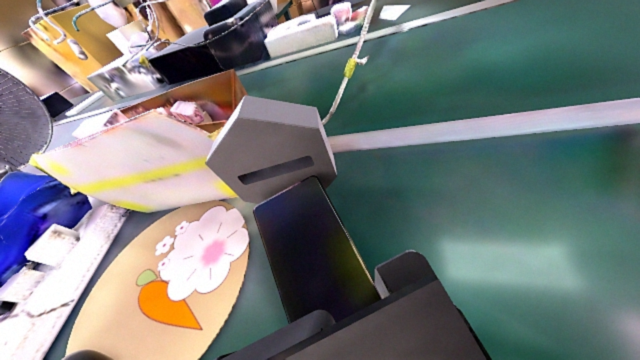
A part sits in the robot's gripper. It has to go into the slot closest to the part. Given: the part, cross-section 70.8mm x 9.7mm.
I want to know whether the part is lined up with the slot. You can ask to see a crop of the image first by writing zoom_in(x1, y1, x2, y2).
zoom_in(140, 110, 390, 360)
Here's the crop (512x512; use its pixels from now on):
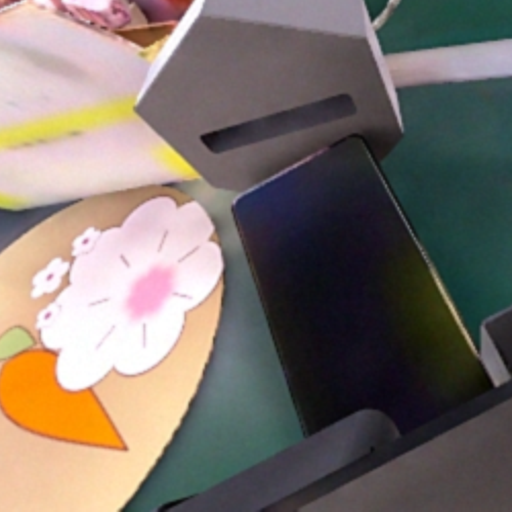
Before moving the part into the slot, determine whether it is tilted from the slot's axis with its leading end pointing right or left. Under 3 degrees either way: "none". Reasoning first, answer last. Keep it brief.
Leading end at (296, 167)
50 mm back along its center line: (337, 262)
If it were straight, that would be at (292, 264)
The difference has a component of 45.8 px right
At about 2.43 px/mm, that's 45.8 / 2.43 = 18.8 mm
Its rear end leans asin(18.8 / 50) = 22° that way, so its leading end points left
Answer: Left
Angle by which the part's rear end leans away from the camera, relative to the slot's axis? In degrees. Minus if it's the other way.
7
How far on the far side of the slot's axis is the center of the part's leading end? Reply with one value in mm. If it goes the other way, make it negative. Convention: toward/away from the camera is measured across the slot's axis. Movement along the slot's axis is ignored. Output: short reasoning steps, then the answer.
Leading end at (296, 167), slot at (277, 124)
Gap along the axis ≈ 11.7 mm
Pushed straight in, it lands at (297, 149)
Its miss has a component of 22.7 px farther from the camera
Scale that way ≈ 1.41 px/mm
Offset = 22.7 / 1.41 = 16.1 mm
Answer: 16.1
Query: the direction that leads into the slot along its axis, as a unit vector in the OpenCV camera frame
[-0.08, -0.74, 0.67]
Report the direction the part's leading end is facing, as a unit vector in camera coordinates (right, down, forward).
[-0.42, -0.78, 0.47]
